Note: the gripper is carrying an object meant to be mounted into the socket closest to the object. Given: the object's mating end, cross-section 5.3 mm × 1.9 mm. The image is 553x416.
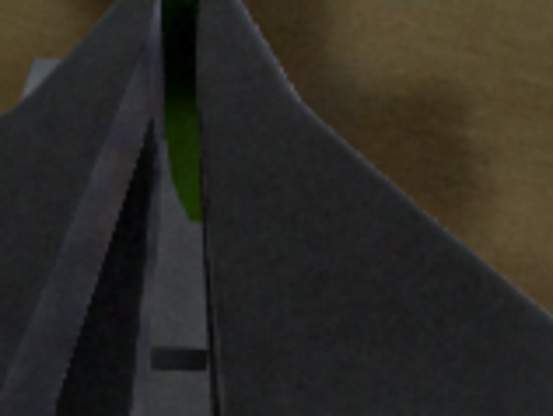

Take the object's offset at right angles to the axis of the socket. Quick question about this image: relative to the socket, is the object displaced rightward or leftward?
It's displaced rightward.
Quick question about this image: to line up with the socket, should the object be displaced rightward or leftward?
It should be displaced leftward.
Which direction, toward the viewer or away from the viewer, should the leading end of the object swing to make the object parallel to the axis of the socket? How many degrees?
Toward, 5 deg
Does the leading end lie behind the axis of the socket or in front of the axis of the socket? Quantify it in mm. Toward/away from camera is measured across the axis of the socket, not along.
Behind, 5.1 mm
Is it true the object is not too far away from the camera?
No
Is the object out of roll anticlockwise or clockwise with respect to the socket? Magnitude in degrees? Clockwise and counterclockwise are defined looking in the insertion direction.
Can't tell exactly from this view: probably between 18 deg clockwise and 11 deg anticlockwise. A closer look or another angle would help.
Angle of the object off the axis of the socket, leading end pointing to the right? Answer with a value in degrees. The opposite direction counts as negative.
+6
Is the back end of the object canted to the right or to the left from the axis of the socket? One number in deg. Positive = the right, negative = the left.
-6
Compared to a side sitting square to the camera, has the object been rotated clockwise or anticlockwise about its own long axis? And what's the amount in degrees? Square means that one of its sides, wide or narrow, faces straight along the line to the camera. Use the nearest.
Unclear from this view: probably between 25 deg clockwise and 4 deg anticlockwise. A closer look or another angle would help.
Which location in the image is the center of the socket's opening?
(179, 359)
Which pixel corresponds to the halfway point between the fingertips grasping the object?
(182, 27)
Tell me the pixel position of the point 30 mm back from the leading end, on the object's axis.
(176, 30)
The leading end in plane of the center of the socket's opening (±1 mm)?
No
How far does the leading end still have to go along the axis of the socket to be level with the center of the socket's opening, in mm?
22.3 mm
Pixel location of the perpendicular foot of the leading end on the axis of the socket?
(179, 243)
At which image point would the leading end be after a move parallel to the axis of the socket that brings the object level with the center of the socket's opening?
(196, 331)
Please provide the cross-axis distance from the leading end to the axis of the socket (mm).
5.6 mm
